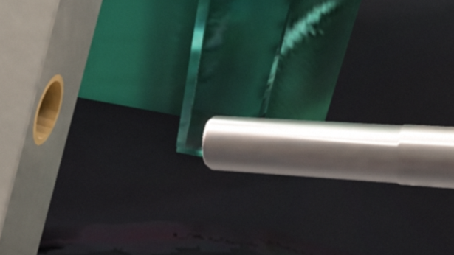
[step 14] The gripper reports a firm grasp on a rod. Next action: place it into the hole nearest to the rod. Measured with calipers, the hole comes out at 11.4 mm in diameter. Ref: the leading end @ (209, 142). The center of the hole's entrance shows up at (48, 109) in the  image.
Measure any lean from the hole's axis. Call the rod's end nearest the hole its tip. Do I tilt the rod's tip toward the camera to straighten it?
Yes.
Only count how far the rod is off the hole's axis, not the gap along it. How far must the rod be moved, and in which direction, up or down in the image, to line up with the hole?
3 mm down
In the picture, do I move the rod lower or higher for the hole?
Move it lower in the picture.
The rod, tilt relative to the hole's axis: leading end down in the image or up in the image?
Down
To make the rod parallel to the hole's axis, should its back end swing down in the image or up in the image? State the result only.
Down
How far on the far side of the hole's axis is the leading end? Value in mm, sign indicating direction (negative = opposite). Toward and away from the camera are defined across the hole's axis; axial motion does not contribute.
-1
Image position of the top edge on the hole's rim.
(57, 80)
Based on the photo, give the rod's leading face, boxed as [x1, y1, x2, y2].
[200, 115, 217, 169]
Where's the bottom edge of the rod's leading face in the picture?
(206, 169)
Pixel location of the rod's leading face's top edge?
(211, 115)
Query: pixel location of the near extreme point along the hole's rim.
(39, 107)
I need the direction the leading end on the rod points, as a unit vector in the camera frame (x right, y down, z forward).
[-0.95, -0.06, 0.29]
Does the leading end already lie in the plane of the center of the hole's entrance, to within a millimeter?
No
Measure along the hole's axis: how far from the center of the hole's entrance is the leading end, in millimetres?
31 mm
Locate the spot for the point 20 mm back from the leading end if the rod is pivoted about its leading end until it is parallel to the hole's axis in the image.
(313, 174)
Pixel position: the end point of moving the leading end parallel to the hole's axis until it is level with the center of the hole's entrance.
(52, 94)
